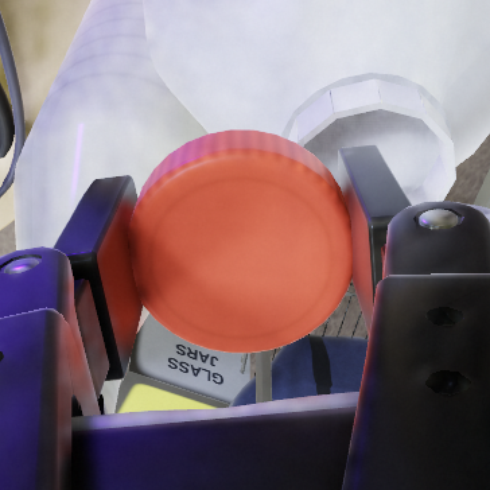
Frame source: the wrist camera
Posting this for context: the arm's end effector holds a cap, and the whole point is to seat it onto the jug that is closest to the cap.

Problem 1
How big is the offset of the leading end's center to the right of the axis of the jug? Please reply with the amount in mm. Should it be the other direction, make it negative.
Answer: -26
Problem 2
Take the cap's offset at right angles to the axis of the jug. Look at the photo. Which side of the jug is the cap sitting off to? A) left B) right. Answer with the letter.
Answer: A
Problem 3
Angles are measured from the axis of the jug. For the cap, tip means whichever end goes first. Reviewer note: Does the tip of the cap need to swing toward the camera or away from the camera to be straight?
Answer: The tip needs to swing 13° toward the camera.
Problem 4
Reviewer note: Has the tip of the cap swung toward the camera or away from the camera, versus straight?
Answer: The tip has swung 13° away from the camera.
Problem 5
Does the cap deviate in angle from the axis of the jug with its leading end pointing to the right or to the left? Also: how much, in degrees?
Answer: left, 3 degrees
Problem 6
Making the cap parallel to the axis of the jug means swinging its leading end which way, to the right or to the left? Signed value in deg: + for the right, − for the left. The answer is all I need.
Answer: 3
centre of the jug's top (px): (369, 178)
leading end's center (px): (240, 229)
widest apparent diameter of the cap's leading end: 212 px
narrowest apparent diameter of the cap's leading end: 190 px
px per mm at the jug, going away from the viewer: 4.0
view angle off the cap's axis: 26 degrees
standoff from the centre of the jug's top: 15 mm
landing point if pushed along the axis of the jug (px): (241, 181)
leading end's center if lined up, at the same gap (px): (380, 226)
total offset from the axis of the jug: 26 mm
